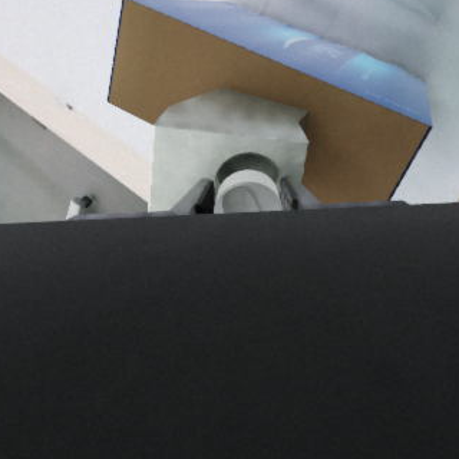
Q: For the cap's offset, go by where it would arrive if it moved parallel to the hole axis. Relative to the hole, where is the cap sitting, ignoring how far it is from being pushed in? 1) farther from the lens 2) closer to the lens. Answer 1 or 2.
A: 1
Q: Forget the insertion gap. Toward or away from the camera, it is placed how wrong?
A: Too far away from the camera
